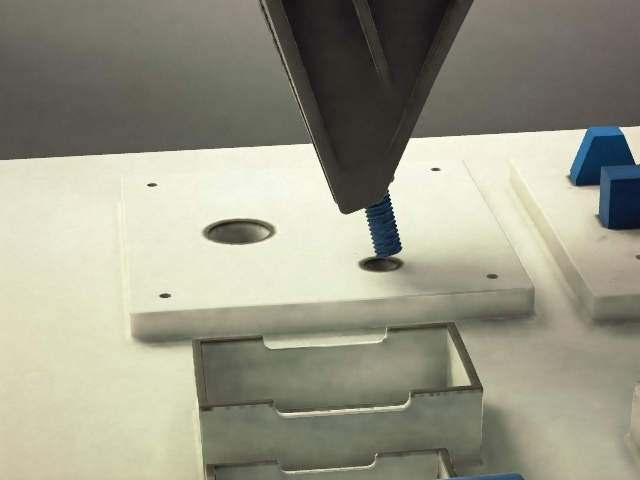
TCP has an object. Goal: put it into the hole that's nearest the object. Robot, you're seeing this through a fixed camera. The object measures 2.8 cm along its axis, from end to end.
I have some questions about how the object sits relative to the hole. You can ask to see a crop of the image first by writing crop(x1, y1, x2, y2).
crop(330, 160, 450, 280)
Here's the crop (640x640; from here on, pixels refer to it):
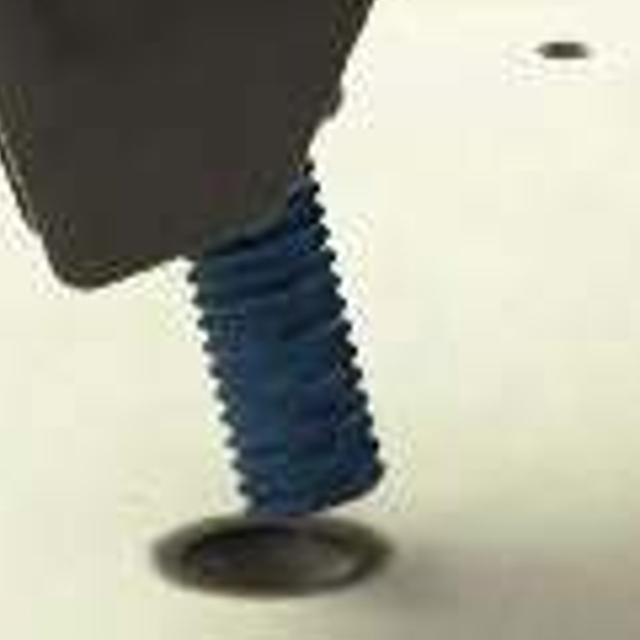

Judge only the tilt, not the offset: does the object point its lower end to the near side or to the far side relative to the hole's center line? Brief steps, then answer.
If it were straight, the object would be seen about 68° from end-on
It's seen about 78° from end-on
Its top leans 78 - 68 = 10° to the far side, so its lower end points to the near side
Final answer: Near side

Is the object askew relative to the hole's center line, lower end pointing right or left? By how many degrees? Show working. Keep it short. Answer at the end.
Lower end at (315, 497)
10 mm back along its center line: (274, 316)
If it were straight, that would be at (314, 320)
The difference has a component of 39.9 px left
At about 19.07 px/mm, that's 39.9 / 19.07 = 2.1 mm
Its top leans asin(2.1 / 10) = 12° that way, so its lower end points right
Final answer: Right, 12°

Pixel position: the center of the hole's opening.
(269, 555)

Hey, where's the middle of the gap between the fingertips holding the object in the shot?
(164, 222)

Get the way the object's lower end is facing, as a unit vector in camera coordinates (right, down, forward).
[0.22, 0.95, 0.20]

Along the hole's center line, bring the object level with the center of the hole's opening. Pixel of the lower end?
(316, 556)
